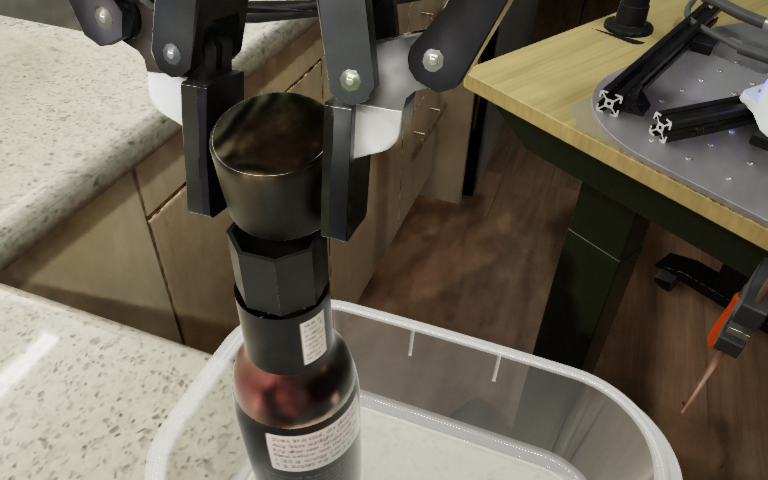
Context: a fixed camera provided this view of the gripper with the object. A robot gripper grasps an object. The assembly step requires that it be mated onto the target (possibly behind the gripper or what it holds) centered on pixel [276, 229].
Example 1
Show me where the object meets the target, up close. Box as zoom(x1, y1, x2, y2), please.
zoom(160, 100, 430, 370)
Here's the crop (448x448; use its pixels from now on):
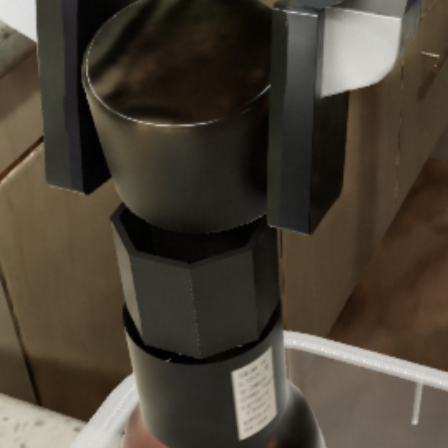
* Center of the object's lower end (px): (209, 159)
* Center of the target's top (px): (192, 214)
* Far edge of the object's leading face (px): (200, 93)
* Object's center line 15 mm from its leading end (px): (196, 98)
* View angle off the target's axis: 51.0°
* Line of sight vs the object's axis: 43.6°
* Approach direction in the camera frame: [-0.02, 0.76, 0.65]
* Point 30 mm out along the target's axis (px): (175, 67)
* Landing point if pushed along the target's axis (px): (212, 189)
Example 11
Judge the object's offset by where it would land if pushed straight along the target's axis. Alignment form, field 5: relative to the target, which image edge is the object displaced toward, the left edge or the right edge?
Right edge
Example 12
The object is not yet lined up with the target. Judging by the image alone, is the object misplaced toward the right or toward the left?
Toward the right
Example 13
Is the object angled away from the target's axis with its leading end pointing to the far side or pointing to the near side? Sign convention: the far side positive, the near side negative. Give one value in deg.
10.4
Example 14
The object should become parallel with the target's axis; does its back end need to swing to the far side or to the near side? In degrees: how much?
Far side, 10.4°
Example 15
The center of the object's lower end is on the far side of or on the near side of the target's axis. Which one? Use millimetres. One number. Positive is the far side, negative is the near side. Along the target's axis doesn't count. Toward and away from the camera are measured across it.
6.5
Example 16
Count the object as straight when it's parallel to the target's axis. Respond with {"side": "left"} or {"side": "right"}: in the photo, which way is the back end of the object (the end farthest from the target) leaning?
{"side": "left"}
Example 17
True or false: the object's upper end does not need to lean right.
false
